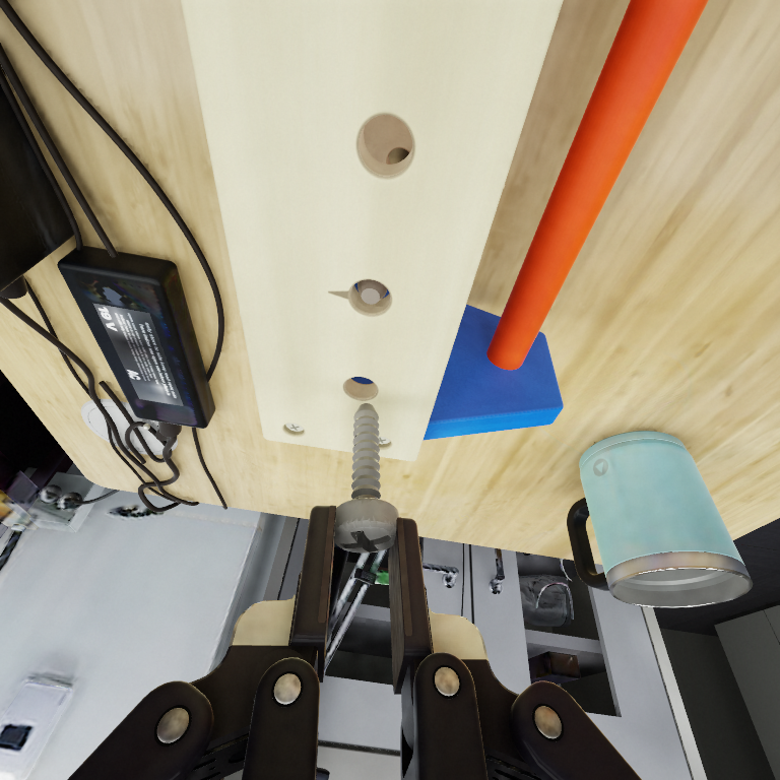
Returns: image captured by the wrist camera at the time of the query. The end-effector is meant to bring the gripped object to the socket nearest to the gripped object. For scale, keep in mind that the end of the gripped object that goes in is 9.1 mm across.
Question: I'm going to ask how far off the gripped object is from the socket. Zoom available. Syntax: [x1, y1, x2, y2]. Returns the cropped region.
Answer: [290, 320, 450, 480]
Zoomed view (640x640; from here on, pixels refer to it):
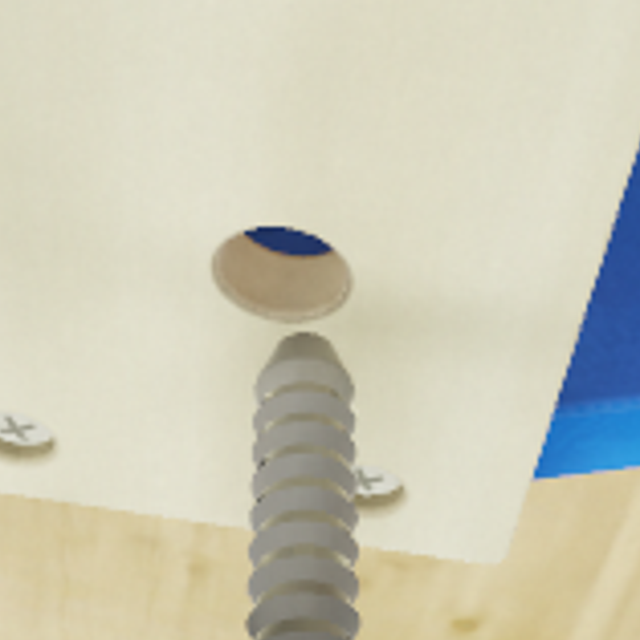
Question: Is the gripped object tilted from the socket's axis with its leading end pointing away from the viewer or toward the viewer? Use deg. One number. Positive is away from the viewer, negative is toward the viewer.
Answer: 2
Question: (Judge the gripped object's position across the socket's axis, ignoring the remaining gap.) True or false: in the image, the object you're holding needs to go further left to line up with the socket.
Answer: True
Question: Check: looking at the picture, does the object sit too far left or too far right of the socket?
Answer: Too far right
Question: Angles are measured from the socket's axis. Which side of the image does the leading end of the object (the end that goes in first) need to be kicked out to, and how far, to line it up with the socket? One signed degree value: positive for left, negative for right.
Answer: -7°
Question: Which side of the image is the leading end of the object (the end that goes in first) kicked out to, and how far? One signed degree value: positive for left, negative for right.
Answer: 7°
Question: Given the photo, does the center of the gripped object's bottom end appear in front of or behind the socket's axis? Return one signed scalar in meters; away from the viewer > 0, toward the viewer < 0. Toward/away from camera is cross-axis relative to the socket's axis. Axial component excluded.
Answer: 0.0039
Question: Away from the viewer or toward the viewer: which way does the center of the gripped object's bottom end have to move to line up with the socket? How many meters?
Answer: toward, 0.0039 m
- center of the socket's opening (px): (281, 276)
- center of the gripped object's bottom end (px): (304, 352)
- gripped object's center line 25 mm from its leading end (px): (303, 584)
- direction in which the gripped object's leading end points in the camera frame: [-0.04, -0.72, 0.69]
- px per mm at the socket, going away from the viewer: 7.2
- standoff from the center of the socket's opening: 0.0052 m
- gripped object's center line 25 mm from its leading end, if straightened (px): (263, 586)
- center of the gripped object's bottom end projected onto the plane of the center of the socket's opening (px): (312, 310)
